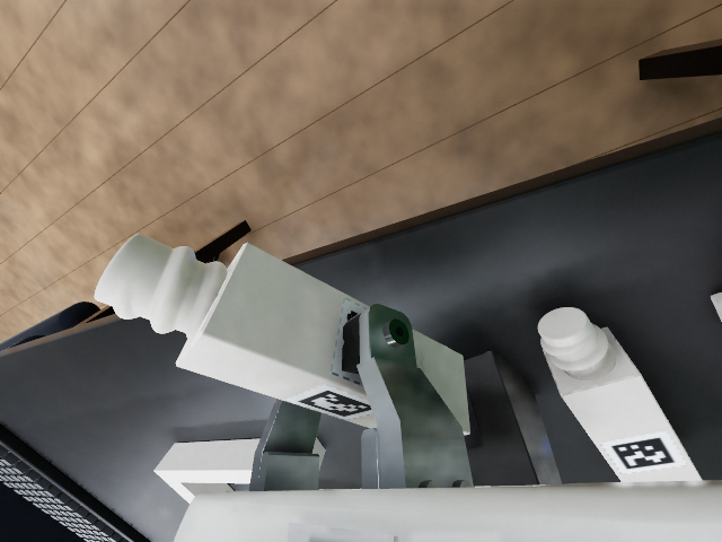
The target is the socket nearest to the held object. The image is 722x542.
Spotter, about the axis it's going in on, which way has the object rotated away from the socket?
Clockwise
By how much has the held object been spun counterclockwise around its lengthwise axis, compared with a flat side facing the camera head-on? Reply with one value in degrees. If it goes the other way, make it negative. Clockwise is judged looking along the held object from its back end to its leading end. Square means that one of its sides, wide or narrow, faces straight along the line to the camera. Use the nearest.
+26
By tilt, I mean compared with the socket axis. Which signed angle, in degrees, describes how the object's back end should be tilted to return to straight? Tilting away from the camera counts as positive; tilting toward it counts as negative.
-13°
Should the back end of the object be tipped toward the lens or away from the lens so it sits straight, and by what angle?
Toward the lens, 13°
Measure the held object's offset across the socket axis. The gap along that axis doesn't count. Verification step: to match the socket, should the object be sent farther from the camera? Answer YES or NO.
YES
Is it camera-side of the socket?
Yes.
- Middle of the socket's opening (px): (442, 416)
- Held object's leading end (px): (437, 398)
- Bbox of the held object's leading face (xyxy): [411, 354, 471, 442]
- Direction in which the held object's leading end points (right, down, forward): [0.79, 0.46, 0.40]
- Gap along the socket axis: 30 mm
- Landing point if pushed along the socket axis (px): (468, 413)
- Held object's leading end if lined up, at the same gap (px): (410, 402)
